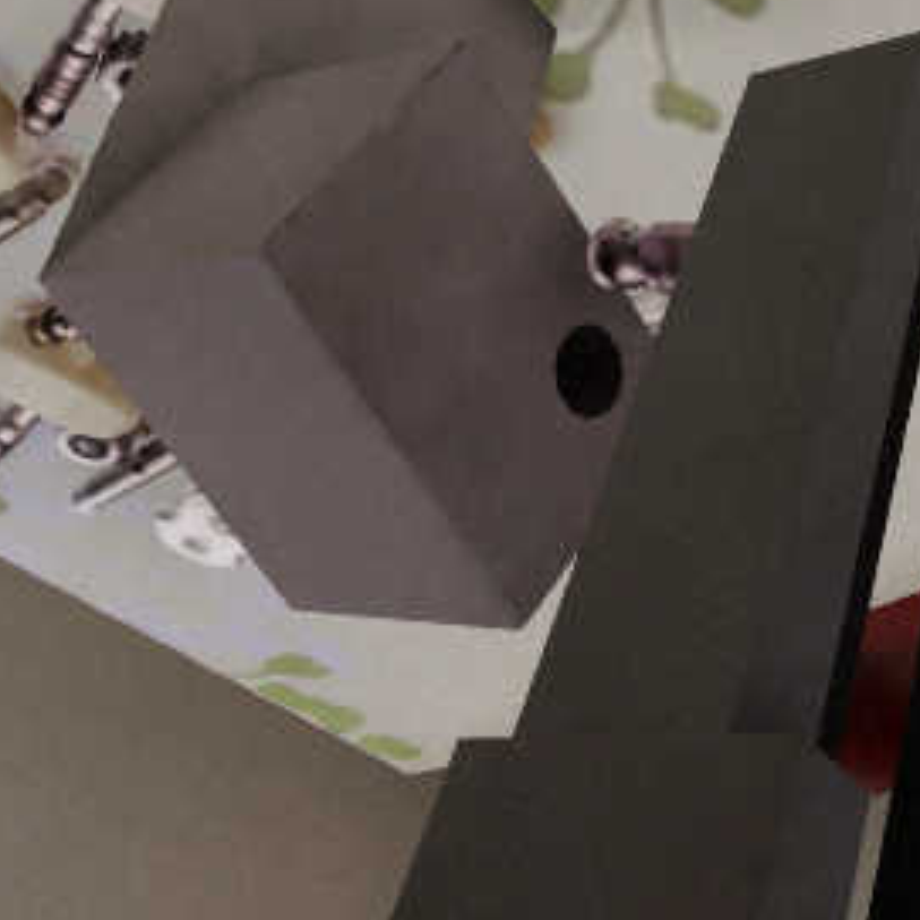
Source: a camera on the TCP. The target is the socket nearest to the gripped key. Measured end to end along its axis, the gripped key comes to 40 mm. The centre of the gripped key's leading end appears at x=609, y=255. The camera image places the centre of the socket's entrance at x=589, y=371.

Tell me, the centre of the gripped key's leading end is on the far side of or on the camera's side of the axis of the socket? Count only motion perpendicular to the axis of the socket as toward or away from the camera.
Far side
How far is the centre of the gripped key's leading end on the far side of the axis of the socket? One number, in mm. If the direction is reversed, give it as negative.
2
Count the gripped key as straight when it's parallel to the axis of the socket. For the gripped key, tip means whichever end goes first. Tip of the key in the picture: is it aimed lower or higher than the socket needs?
higher
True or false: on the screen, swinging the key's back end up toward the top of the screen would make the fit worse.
False
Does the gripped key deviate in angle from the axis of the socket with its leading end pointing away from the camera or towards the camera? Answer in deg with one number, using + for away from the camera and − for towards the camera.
-1
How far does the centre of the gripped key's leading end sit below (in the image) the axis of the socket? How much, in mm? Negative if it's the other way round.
-9
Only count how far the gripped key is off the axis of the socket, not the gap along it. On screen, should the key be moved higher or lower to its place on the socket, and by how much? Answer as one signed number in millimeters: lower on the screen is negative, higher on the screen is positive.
-9 mm
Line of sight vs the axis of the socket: 44°
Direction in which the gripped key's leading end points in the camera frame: [-0.71, 0.06, 0.70]
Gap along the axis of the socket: 1 mm
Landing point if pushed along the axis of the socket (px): x=601, y=256
